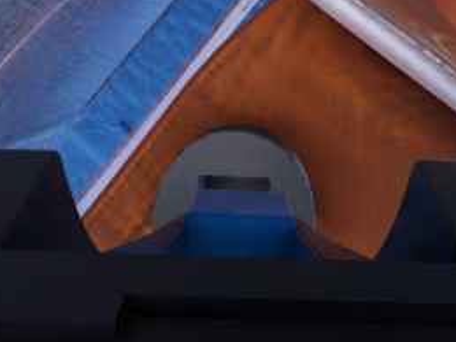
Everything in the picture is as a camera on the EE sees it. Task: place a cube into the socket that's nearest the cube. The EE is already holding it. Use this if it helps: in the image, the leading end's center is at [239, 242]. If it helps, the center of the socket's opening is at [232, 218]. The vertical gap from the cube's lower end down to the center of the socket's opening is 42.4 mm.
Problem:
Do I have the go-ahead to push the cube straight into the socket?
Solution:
No. Swing the cube's rear end 4° left, pivoting on its leading end. Move the cube 6 mm left and 4 mm down in the image. Then guide it straight in.

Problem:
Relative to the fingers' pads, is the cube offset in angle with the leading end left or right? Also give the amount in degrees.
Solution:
0°
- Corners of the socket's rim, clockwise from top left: [197, 175], [269, 177], [270, 263], [194, 259]
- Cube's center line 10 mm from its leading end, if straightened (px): [236, 254]
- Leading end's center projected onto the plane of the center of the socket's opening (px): [248, 206]
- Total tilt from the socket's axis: 5°
